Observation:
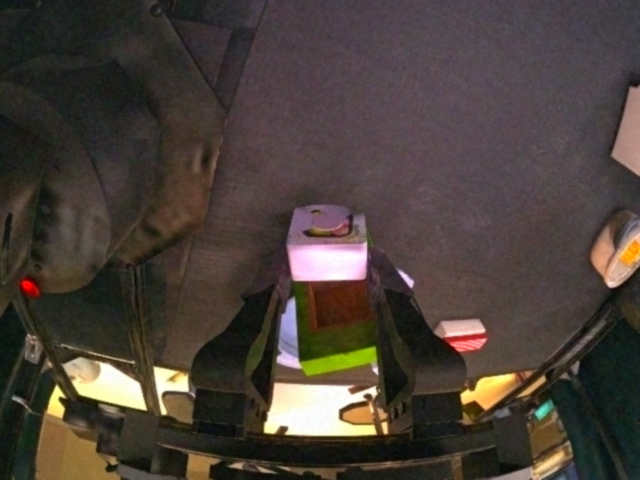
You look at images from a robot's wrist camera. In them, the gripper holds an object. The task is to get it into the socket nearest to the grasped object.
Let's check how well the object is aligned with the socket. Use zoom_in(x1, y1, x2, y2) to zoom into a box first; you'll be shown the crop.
zoom_in(250, 180, 420, 350)
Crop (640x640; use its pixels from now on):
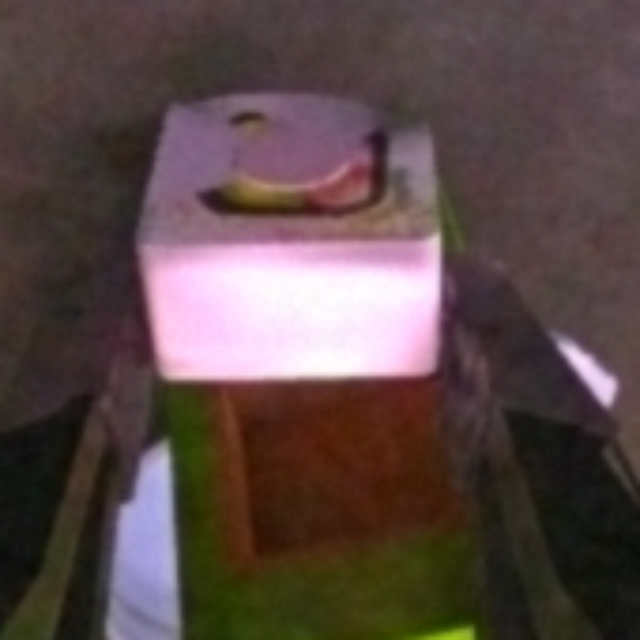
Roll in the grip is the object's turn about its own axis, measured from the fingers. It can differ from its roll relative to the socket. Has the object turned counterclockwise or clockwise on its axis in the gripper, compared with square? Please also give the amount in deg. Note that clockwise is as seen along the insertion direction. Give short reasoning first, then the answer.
Across its leading end, its midline runs from (173, 291) to (431, 285)
Square in the fingers, that would run from (173, 295) to (430, 281)
So it's rolled about 3° clockwise
Answer: 3° clockwise
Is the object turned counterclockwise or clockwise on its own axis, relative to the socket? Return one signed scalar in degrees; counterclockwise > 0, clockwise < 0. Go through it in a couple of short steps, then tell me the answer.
Across its leading end, its midline runs from (173, 291) to (431, 285)
Matched to the socket, that would run from (173, 303) to (428, 274)
So it's rolled about 8° clockwise
Answer: -8
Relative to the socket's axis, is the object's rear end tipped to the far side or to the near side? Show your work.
If it were straight, the object would be seen about 48° from end-on
It's seen about 52° from end-on
Its rear end leans 52 - 48 = 4° to the far side, so its leading end points to the near side
Answer: far side
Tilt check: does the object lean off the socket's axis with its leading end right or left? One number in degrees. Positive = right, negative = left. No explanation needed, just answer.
-9
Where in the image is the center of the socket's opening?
(346, 435)
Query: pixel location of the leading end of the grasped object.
(301, 288)
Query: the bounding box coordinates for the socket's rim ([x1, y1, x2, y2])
[221, 323, 490, 560]
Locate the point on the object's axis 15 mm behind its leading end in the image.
(295, 201)
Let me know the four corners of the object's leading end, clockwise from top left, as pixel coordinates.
(188, 215), (424, 208), (438, 377), (156, 382)
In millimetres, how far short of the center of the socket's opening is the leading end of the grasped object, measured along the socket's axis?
33.1 mm
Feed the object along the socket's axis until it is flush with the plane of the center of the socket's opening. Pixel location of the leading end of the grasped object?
(342, 436)
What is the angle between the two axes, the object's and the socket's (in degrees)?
9
